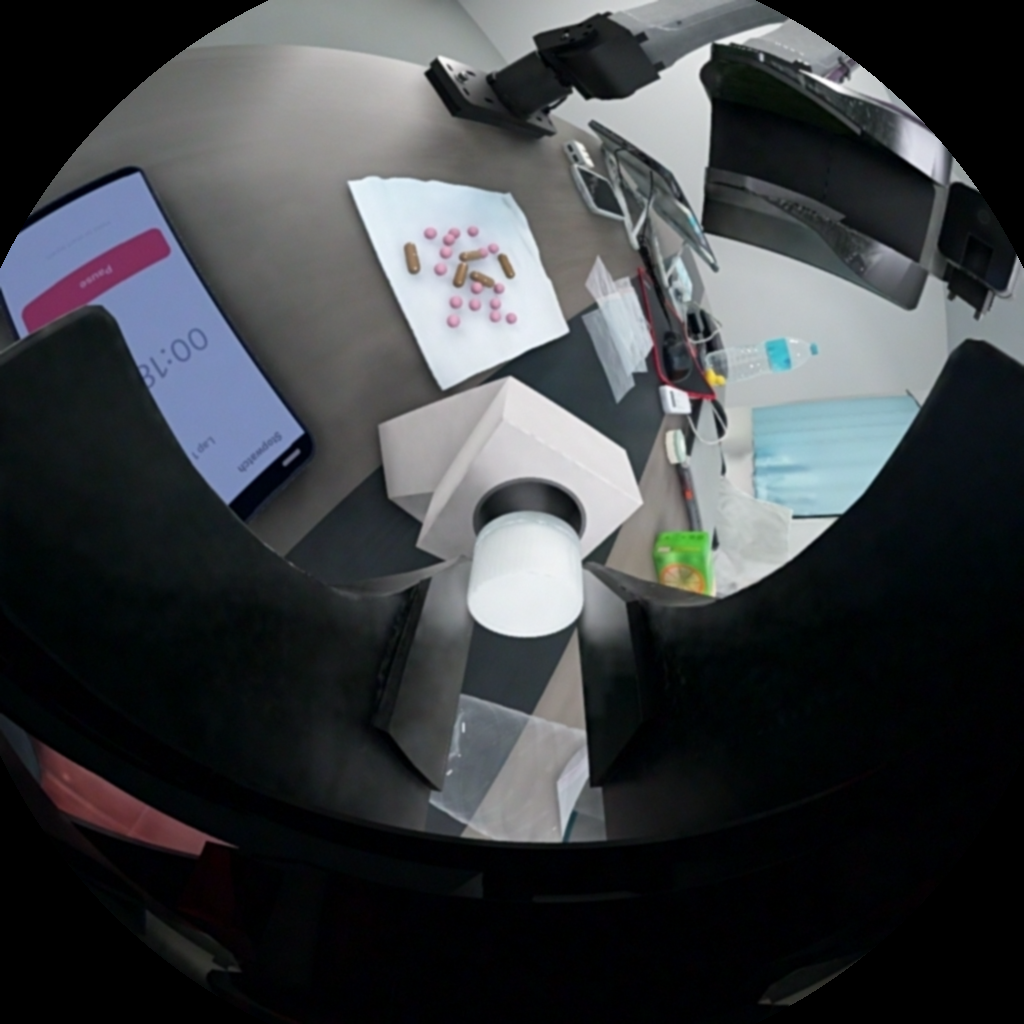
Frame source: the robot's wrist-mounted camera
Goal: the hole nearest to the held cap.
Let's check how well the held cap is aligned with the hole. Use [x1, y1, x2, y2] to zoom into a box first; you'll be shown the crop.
[410, 430, 630, 650]
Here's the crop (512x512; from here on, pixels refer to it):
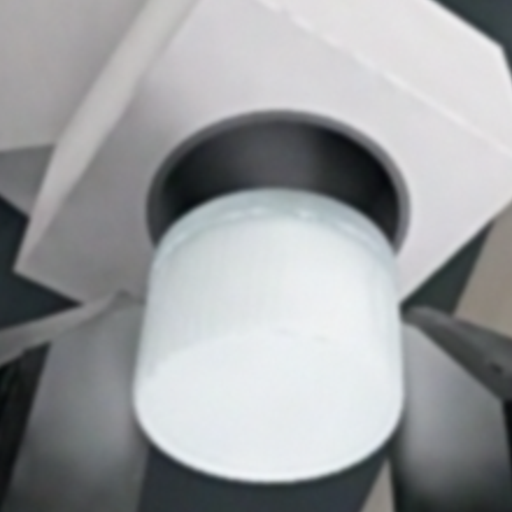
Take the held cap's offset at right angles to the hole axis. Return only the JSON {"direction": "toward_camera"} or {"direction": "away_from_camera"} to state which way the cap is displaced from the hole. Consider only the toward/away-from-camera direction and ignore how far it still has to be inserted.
{"direction": "away_from_camera"}
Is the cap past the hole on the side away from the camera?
Yes
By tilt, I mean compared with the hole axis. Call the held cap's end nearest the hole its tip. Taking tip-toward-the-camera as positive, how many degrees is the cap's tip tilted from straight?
2 degrees
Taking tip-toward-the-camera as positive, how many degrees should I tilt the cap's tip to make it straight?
-2 degrees
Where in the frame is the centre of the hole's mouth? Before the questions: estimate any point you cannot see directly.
(277, 220)
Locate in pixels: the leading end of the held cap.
(273, 282)
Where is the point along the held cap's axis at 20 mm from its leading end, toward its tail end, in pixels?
(268, 410)
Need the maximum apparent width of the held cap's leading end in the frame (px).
246 px
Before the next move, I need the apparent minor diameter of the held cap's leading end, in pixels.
170 px
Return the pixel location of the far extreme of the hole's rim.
(274, 306)
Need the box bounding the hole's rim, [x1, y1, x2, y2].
[156, 120, 399, 305]
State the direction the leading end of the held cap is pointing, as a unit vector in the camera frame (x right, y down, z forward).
[0.06, -0.66, 0.75]
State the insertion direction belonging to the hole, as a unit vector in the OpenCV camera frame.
[0.06, -0.64, 0.77]
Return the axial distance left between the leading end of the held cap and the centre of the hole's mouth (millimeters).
8.3 mm
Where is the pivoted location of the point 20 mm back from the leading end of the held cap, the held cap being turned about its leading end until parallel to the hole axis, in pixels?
(268, 407)
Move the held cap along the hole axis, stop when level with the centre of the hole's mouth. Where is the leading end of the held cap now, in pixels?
(275, 239)
